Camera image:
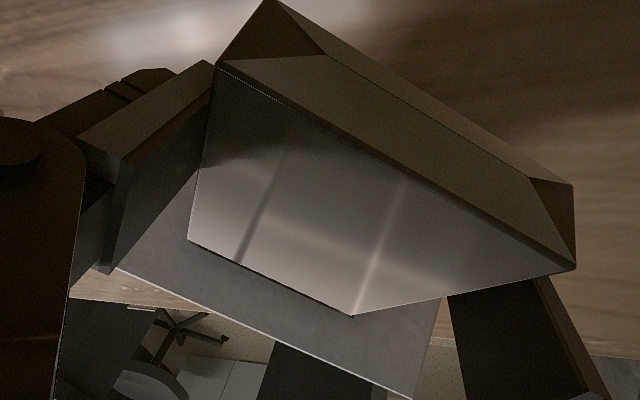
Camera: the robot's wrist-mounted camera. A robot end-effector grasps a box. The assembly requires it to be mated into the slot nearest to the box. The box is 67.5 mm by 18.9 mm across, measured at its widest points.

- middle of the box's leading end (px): (281, 257)
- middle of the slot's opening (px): (285, 255)
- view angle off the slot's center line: 12 degrees
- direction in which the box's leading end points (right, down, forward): [-0.37, 0.37, 0.85]
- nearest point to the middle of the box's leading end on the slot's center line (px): (287, 254)
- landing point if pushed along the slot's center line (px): (279, 258)
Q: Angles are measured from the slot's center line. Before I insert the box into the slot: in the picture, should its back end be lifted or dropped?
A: Dropped
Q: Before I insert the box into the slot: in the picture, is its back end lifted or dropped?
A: Lifted
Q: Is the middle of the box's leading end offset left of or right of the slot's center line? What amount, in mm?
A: 2 mm left
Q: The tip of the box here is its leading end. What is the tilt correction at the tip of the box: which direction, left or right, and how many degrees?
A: Right, 6°
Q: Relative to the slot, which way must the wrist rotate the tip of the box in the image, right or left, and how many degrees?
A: Right, 6 degrees
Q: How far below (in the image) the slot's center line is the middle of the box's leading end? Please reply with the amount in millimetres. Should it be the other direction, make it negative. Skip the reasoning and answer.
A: 1
